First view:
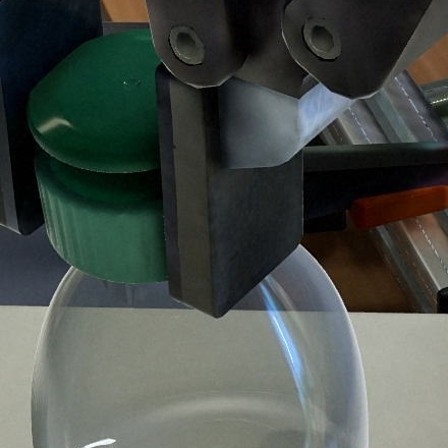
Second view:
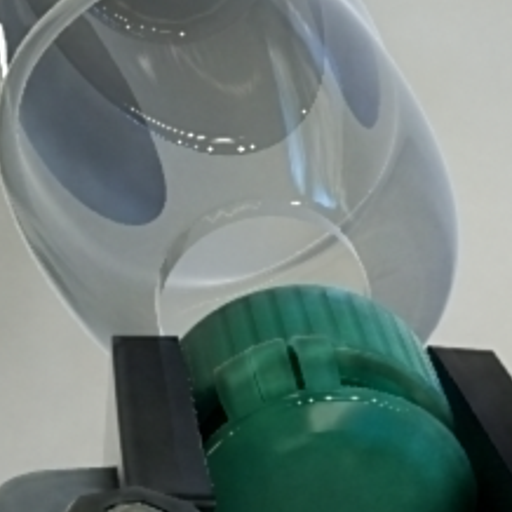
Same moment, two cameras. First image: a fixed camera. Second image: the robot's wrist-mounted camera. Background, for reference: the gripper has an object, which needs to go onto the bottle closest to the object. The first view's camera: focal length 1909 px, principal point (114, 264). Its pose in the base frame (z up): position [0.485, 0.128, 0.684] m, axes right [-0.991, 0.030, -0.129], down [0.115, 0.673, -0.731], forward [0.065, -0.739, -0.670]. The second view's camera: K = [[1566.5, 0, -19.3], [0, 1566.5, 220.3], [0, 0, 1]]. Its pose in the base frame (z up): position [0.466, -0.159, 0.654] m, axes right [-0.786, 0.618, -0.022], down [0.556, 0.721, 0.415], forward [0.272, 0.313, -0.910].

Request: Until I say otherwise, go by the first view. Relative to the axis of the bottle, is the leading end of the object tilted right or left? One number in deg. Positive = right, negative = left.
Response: 0
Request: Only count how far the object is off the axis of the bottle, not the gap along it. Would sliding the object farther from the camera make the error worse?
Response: No
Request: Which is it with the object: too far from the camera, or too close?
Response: Too close to the camera, 5.8 mm.
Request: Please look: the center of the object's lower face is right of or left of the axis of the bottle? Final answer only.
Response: Left
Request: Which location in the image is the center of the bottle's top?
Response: (176, 256)
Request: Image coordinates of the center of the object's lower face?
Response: (152, 210)
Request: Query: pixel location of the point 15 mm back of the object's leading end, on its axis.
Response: (138, 126)
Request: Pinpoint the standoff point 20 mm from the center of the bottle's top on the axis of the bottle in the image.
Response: (161, 150)
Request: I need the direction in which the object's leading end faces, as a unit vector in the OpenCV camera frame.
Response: [0.14, 0.73, 0.67]
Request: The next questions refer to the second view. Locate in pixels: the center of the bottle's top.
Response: (258, 294)
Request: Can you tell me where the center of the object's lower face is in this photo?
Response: (292, 408)
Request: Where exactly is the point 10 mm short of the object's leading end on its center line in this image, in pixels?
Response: (308, 461)
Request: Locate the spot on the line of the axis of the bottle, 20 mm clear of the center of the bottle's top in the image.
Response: (286, 385)
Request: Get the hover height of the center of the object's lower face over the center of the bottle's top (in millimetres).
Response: 14.5
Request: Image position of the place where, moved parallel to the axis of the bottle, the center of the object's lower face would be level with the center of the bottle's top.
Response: (272, 341)
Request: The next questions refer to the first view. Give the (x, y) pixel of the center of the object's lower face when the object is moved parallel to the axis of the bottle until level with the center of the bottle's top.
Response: (164, 286)
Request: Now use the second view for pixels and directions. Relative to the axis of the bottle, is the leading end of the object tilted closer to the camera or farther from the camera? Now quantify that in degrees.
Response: 0°
